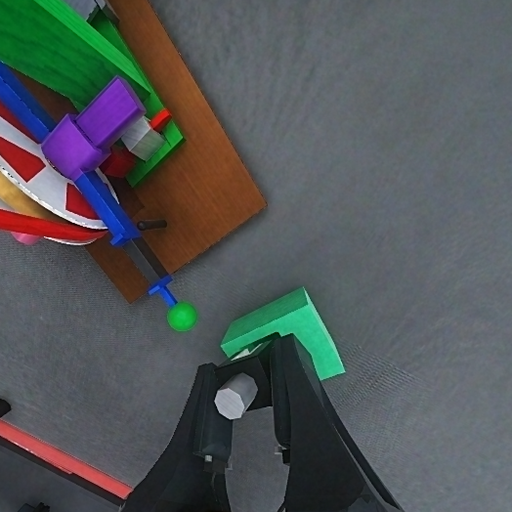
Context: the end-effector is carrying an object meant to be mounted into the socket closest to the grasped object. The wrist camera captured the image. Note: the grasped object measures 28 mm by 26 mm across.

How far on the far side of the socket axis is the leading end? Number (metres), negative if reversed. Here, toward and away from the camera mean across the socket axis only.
0.0007
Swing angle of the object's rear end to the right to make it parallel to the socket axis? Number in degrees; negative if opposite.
15
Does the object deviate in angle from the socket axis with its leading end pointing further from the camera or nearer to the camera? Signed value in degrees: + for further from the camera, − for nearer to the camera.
10
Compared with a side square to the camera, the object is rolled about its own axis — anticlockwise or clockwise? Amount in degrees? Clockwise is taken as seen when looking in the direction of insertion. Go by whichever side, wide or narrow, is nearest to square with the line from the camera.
28° clockwise
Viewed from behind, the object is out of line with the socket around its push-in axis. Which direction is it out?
Clockwise
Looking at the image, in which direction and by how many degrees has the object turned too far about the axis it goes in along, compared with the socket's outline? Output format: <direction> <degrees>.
clockwise 2
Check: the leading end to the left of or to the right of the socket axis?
Left
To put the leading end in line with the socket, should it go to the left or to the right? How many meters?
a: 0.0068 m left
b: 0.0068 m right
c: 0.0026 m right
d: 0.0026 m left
c
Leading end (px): (262, 365)
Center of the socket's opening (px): (267, 356)
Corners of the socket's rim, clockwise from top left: (238, 348), (277, 330), (298, 364), (258, 379)
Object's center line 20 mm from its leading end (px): (251, 378)
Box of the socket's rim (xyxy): [238, 330, 298, 379]
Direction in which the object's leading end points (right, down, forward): [0.43, -0.15, 0.89]
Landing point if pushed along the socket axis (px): (263, 356)
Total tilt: 18°
